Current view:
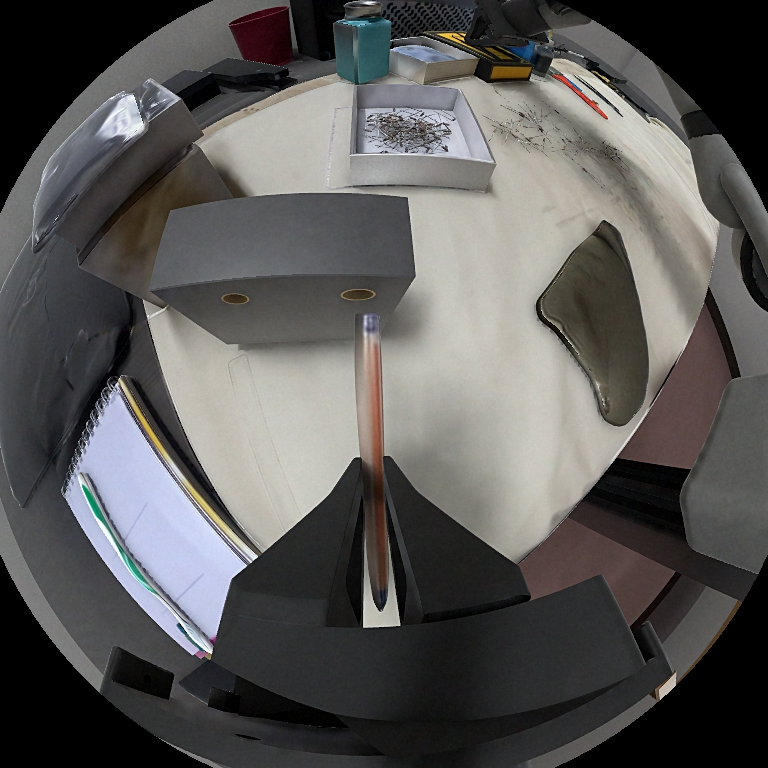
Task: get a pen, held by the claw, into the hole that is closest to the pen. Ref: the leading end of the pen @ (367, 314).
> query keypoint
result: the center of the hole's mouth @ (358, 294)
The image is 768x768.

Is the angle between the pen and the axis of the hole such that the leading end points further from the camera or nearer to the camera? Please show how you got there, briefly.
If it were straight, the pen would be seen about 71° from end-on
It's seen about 82° from end-on
Its tail end leans 82 - 71 = 11° further from the camera, so its leading end points nearer to the camera
Answer: nearer
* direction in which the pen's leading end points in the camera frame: [-0.03, -1.00, -0.09]
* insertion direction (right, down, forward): [-0.04, -1.00, 0.09]
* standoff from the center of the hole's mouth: 8.0 mm
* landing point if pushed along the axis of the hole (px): (366, 294)
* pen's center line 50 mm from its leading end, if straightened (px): (372, 450)
